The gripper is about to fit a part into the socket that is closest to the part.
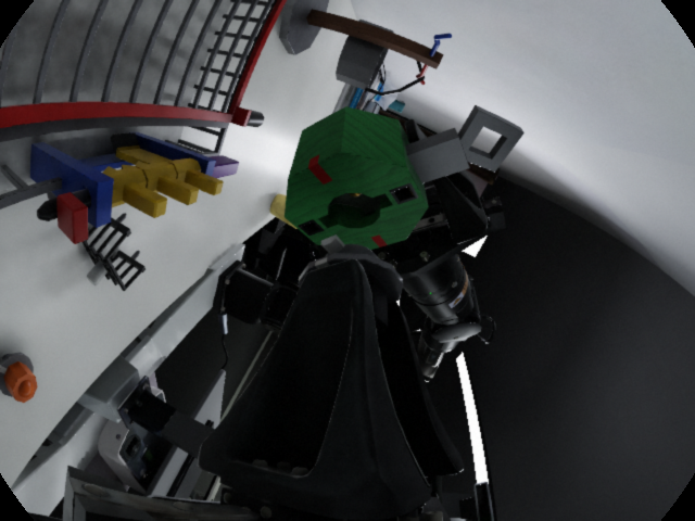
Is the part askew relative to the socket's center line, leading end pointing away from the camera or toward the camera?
away
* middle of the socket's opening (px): (354, 211)
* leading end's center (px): (351, 260)
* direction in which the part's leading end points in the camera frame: [0.04, -0.77, 0.63]
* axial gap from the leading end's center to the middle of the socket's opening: 27.3 mm
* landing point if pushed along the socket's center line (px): (353, 212)
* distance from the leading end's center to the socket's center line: 0.4 mm
